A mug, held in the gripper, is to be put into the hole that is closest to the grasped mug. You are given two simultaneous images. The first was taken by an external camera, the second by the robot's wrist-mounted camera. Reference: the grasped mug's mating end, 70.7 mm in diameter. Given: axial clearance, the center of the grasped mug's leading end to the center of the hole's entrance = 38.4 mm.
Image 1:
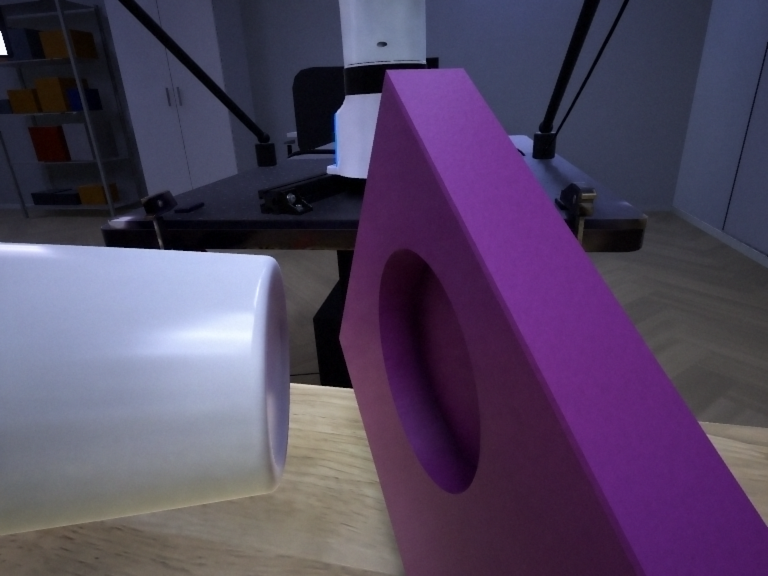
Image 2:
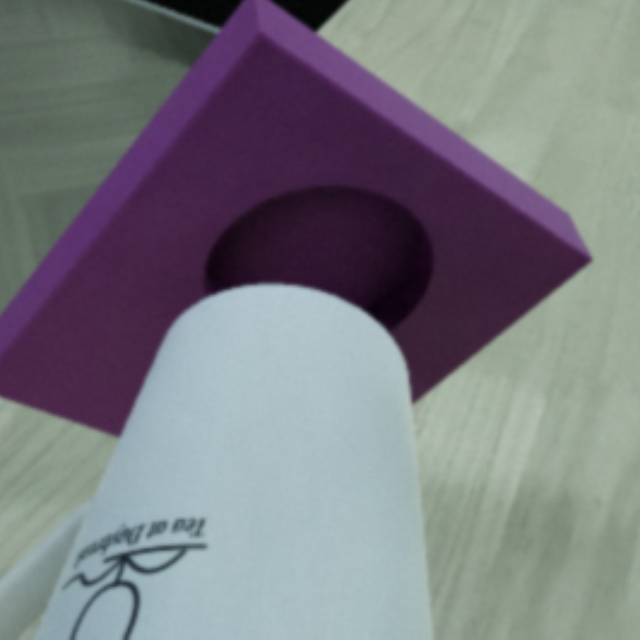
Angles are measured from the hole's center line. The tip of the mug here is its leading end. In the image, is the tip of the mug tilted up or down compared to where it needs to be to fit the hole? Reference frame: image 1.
down
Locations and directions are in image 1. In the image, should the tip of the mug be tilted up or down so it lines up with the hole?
up
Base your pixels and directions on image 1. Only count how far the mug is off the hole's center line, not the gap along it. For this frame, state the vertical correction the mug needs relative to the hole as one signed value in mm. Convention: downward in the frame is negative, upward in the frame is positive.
-8.3 mm
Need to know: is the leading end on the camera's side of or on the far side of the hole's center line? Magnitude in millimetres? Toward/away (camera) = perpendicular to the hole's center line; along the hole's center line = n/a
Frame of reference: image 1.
Far side, 12.1 mm
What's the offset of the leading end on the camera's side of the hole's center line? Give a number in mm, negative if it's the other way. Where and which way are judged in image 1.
-12.1
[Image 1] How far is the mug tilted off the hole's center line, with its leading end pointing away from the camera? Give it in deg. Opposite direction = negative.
-10
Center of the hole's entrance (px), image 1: [417, 367]
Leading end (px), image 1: [281, 369]
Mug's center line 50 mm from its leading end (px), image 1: [107, 377]
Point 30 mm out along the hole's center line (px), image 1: [319, 390]
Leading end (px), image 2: [286, 374]
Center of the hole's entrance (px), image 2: [320, 278]
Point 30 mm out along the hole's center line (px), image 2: [333, 350]
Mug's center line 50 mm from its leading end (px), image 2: [258, 528]
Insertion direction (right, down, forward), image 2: [-0.14, -0.69, 0.71]
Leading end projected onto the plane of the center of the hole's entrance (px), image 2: [273, 279]
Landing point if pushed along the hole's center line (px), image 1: [400, 344]
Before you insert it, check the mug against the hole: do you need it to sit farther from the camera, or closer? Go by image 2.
Farther
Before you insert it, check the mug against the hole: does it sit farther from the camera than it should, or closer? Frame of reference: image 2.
Closer
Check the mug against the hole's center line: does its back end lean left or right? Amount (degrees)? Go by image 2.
Left, 13 degrees
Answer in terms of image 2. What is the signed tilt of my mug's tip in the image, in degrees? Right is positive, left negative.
13°
